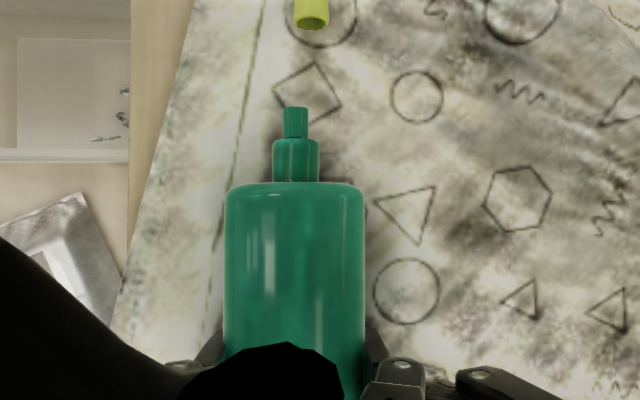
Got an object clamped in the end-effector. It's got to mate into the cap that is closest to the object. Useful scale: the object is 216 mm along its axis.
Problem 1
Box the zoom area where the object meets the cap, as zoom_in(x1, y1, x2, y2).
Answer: zoom_in(120, 10, 370, 260)
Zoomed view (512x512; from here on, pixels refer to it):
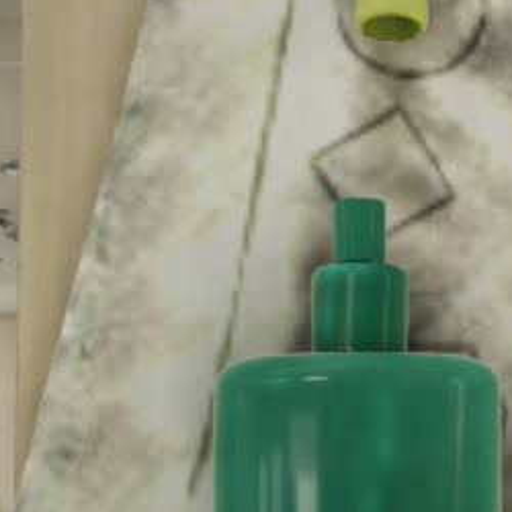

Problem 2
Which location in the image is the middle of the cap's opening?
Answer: [391, 28]

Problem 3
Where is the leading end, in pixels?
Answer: [359, 204]

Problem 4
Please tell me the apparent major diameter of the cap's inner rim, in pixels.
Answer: 59 px

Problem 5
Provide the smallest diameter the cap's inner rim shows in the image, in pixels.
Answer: 26 px

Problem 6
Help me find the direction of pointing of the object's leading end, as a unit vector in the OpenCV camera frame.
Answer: [0.00, -1.00, 0.02]

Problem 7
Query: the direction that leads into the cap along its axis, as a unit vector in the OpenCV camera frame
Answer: [0.01, -1.00, 0.01]

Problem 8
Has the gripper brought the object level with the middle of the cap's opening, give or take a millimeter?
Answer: No

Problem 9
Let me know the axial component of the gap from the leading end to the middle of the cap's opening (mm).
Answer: 29 mm

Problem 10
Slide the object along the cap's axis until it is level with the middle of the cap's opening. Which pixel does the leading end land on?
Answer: [361, 31]

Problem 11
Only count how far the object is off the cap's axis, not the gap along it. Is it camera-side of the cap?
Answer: No.

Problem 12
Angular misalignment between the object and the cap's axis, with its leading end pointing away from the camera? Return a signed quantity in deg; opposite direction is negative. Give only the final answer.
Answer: 0.4

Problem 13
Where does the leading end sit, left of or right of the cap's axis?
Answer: Left

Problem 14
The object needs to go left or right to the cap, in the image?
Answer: Right
